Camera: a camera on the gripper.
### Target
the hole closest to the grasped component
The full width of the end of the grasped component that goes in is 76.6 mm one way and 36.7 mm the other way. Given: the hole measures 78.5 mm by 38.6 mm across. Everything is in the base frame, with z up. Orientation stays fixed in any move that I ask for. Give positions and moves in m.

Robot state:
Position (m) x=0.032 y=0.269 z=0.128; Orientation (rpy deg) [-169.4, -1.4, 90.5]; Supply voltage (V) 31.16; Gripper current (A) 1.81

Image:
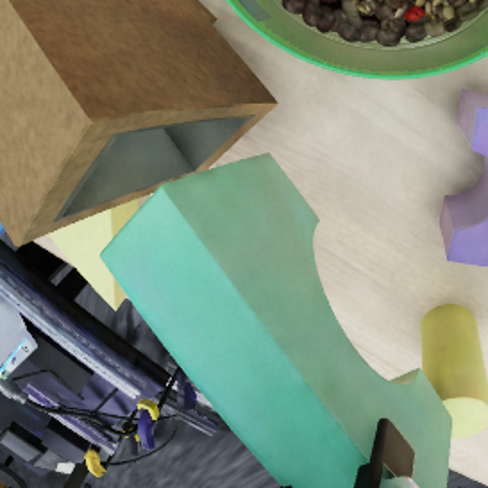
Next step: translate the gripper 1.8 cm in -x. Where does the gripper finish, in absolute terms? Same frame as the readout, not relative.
x=0.014 y=0.269 z=0.128
